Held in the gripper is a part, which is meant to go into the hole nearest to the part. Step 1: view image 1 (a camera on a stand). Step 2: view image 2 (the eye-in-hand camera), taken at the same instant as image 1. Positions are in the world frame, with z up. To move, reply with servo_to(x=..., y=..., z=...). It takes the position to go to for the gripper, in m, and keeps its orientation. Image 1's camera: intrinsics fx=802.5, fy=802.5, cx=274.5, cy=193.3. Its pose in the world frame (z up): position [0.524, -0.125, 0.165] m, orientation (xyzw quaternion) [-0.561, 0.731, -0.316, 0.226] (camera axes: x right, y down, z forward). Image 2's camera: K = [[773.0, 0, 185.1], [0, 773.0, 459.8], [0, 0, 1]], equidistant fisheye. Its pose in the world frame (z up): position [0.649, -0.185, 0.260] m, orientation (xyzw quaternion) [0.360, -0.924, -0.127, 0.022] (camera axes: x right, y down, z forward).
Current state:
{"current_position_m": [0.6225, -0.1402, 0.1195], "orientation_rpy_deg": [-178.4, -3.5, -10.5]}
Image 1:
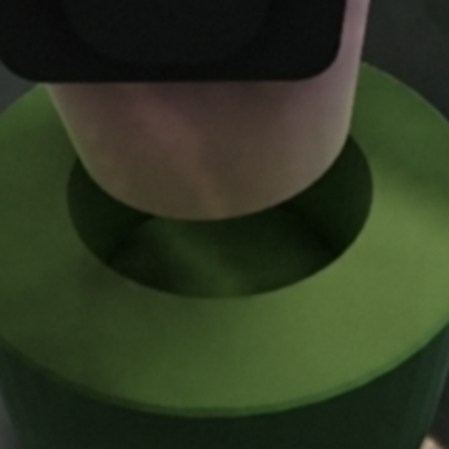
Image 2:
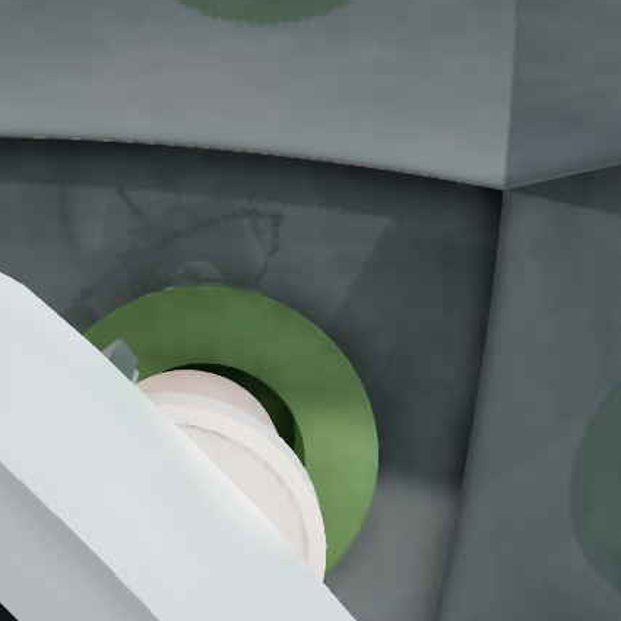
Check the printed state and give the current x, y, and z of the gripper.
[0.6225, -0.1402, 0.1195]
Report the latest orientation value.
[-178.4, -3.5, -10.5]
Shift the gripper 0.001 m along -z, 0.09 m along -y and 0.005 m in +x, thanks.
servo_to(x=0.6275, y=-0.2302, z=0.1185)
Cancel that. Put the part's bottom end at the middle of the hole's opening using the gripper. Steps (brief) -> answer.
Now at [0.6225, -0.1402, 0.1195]
Move by [-0.0048, -0.0001, -0.0095]
x: 0.6225 - 0.0048 = 0.6177
y: -0.1402 - 0.0001 = -0.1403
z: 0.1195 - 0.0095 = 0.1100
So: servo_to(x=0.6177, y=-0.1403, z=0.1100)
